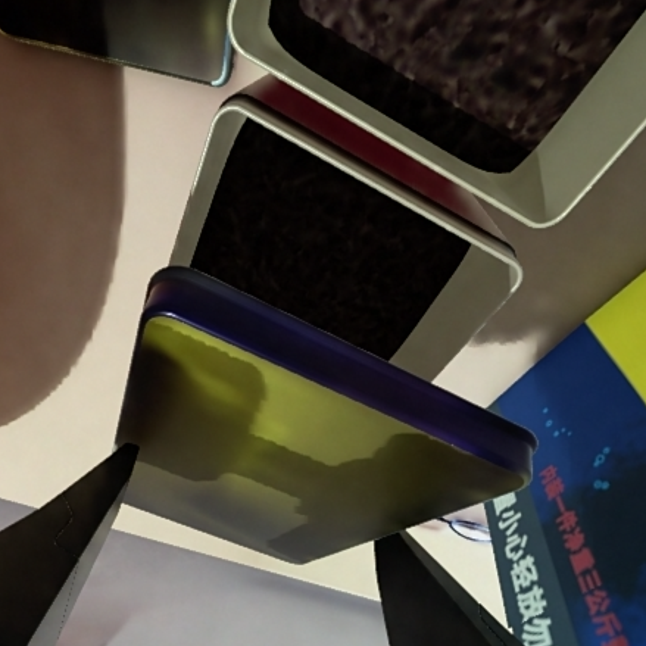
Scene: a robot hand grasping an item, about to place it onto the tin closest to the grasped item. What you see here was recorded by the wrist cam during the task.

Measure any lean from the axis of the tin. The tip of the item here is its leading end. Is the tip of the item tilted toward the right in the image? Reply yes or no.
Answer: yes
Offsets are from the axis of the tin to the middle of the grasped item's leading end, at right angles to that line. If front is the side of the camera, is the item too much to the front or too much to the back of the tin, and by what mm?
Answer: Too much to the back, 18.7 mm.
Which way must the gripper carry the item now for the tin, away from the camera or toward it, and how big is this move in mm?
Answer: Toward the camera, 18.7 mm.
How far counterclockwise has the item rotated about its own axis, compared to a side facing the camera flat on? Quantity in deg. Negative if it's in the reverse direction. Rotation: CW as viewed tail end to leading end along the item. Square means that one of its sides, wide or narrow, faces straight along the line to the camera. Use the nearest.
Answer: -15
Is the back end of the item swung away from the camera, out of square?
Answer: Yes
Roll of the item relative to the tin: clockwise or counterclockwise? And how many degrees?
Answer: clockwise, 1 deg
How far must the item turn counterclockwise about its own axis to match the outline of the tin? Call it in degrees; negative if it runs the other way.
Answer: 1
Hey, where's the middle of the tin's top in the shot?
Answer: [279, 372]
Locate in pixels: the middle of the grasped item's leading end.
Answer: [263, 461]
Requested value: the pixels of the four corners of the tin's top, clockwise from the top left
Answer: [218, 90], [536, 270], [310, 517], [114, 437]
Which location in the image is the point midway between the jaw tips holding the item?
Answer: [270, 492]
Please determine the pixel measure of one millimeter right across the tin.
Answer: 3.0
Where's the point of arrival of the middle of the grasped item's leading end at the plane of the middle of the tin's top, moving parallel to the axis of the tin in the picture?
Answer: [272, 415]
